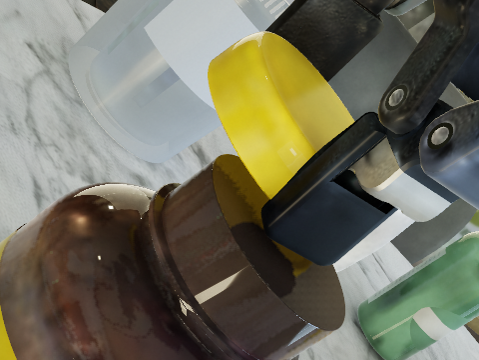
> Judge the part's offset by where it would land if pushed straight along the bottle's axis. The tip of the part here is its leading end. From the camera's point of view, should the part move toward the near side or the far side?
Toward the near side.

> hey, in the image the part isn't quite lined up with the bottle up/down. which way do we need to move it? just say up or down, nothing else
down

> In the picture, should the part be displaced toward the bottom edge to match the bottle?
Yes

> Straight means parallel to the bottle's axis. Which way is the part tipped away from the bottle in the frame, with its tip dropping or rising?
rising
